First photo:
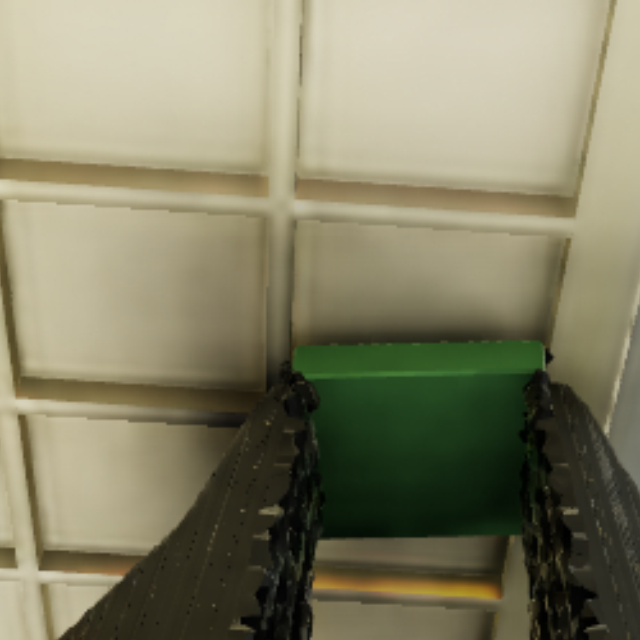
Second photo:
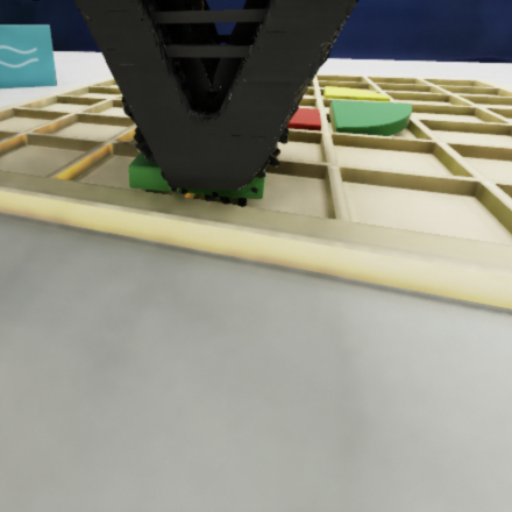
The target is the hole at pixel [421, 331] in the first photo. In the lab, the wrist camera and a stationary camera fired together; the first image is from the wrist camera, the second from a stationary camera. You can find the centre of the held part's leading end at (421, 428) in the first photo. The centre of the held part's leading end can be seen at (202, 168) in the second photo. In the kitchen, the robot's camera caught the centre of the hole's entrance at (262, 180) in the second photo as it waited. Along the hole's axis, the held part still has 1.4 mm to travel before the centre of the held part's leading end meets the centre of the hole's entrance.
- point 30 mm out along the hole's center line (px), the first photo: (414, 552)
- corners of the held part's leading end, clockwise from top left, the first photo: (293, 344), (543, 338), (538, 504), (312, 509)
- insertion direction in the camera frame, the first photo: [0.03, -0.73, 0.69]
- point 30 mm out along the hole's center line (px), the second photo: (277, 29)
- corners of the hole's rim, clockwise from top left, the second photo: (213, 153), (328, 165), (336, 219), (181, 197)
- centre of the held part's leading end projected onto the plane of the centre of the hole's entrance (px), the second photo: (202, 174)
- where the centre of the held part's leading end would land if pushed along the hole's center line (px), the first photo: (422, 419)
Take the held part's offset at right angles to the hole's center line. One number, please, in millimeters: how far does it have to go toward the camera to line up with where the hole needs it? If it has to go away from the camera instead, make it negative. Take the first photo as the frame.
+12.9 mm
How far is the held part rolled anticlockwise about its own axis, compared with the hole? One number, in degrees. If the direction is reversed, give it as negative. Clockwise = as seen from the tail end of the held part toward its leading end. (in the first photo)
6
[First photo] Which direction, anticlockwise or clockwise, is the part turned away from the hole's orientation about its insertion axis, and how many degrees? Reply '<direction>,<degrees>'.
anticlockwise,6
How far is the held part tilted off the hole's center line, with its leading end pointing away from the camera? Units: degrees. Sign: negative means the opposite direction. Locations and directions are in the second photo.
1
